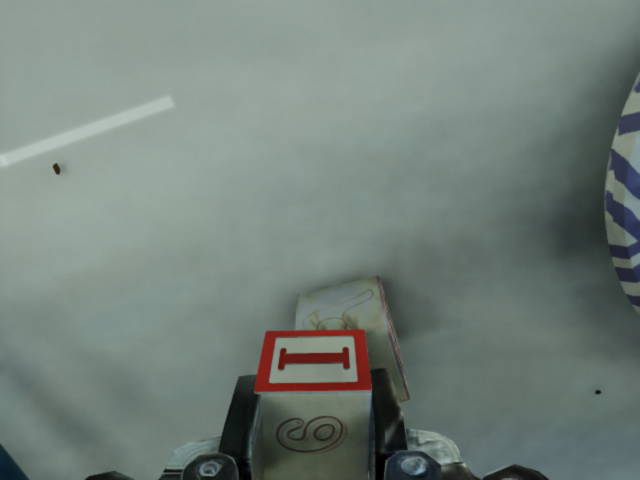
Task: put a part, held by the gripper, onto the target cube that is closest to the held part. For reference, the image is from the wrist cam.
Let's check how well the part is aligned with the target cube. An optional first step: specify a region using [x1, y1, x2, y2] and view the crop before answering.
[130, 140, 470, 480]
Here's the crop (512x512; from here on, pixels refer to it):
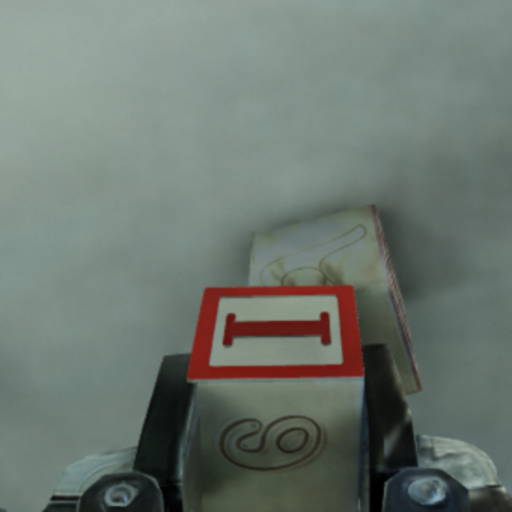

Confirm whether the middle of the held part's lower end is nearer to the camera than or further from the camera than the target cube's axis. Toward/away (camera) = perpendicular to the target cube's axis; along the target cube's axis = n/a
Nearer

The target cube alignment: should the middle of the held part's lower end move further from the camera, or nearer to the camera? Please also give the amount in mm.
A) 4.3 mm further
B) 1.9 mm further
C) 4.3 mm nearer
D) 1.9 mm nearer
A

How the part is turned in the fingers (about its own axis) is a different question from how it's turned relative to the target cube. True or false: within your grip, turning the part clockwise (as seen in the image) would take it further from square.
True

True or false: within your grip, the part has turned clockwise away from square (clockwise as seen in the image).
True

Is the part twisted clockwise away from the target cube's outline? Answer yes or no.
Yes

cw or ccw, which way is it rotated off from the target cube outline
cw

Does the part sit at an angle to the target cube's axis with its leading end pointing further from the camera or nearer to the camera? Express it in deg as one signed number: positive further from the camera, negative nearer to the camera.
5

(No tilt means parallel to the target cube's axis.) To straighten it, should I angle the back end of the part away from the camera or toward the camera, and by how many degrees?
Away from the camera, 5 degrees

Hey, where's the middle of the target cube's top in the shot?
(337, 355)

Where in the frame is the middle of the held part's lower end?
(279, 350)

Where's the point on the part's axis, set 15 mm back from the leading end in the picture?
(278, 397)

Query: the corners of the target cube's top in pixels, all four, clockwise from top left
(245, 316), (390, 280), (423, 393), (288, 424)

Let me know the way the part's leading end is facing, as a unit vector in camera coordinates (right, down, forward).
[0.00, -0.37, 0.93]

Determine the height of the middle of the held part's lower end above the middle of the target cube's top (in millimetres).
2.4

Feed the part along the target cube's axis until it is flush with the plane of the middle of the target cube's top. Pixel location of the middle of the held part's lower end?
(279, 342)
